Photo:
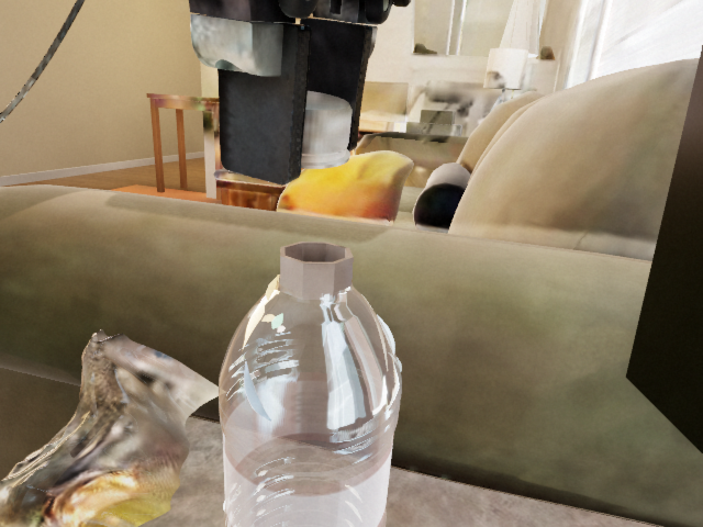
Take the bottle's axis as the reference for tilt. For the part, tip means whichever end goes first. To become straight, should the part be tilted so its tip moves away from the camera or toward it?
It should be tilted so its tip moves toward the camera.
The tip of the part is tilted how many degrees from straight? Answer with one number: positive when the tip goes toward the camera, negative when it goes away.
-11°
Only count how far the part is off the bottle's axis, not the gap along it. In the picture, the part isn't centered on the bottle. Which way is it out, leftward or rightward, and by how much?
Leftward, 6 mm
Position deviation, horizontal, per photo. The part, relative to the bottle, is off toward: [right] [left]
Left
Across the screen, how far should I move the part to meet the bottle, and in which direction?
6 mm to the right
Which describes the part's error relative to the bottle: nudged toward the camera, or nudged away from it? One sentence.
It's nudged away from the camera.
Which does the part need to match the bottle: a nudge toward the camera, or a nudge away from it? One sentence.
It needs a nudge toward the camera.
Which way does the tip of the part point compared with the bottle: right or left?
Left
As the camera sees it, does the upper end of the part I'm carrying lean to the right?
Yes
